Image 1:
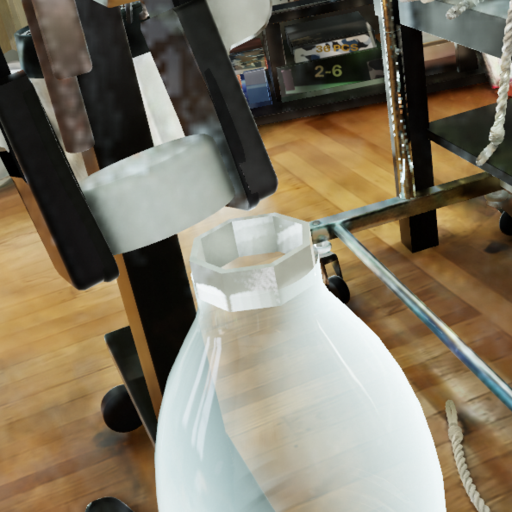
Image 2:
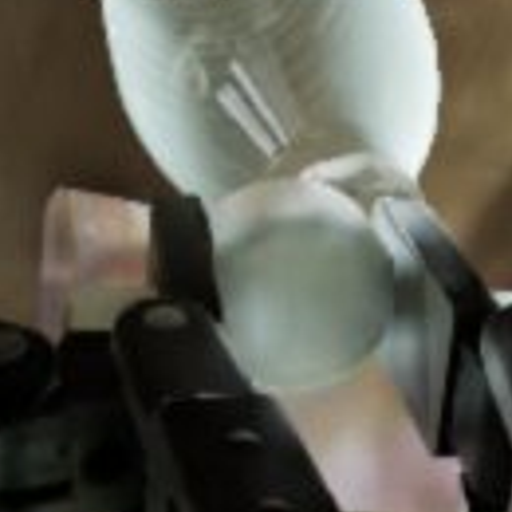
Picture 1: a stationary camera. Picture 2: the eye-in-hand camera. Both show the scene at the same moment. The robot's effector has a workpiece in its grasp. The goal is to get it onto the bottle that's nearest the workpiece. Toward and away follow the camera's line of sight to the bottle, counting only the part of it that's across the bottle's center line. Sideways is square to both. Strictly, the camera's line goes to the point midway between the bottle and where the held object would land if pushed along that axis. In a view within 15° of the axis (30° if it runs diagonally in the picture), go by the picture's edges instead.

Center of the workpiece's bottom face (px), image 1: (161,222)
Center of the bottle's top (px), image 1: (249,240)
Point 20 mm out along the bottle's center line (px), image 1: (229,143)
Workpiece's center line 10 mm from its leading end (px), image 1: (140,172)
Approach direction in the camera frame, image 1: [0.19, 0.88, 0.43]
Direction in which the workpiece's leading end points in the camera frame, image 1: [0.37, 0.90, 0.24]
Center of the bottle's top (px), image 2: (359,244)
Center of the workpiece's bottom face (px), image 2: (281,268)
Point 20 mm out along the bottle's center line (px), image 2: (399,329)
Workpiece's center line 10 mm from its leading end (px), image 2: (293,298)
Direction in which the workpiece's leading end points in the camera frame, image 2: [0.00, -0.38, 0.93]
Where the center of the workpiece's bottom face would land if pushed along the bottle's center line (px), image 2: (268,232)
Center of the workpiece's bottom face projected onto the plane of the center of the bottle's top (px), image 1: (172,263)

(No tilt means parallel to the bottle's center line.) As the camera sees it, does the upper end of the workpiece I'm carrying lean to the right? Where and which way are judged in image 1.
No

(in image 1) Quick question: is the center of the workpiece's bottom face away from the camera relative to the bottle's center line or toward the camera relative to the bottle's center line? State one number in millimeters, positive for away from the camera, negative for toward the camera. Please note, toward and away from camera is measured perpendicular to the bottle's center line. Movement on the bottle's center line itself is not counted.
-2.0

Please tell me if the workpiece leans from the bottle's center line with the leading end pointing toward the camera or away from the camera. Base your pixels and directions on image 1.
Toward

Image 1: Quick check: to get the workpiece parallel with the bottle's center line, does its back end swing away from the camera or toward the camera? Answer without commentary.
Toward

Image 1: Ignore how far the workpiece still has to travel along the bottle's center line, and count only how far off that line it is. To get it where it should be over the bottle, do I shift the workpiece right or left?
right
